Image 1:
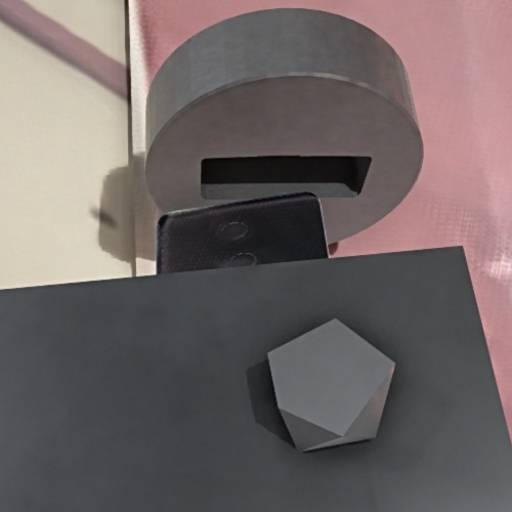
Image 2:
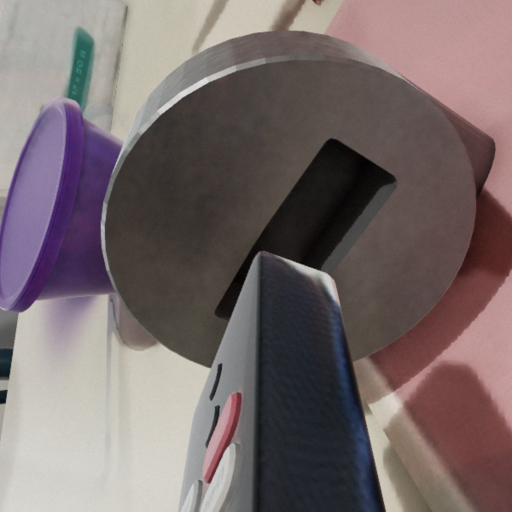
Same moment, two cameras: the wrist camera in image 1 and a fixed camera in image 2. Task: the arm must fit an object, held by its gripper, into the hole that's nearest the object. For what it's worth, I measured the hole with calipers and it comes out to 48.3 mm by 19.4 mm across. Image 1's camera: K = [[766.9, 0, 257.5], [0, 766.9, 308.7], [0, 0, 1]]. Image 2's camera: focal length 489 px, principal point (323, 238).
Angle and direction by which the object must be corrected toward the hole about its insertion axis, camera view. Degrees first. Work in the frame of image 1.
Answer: 11° clockwise
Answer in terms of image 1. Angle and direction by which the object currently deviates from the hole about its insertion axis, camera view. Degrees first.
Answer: 11° counterclockwise
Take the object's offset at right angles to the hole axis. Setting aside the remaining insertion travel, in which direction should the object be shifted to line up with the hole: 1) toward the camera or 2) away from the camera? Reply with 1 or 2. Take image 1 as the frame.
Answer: 2
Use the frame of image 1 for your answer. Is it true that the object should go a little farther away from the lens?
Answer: Yes
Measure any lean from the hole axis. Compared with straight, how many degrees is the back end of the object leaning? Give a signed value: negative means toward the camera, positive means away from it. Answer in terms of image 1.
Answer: -6°
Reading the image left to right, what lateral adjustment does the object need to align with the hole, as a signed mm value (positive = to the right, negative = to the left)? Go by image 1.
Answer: +13.3 mm
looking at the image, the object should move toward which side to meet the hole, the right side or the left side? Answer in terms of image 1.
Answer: the right side
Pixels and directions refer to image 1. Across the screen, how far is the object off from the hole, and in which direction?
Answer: 13.3 mm to the left
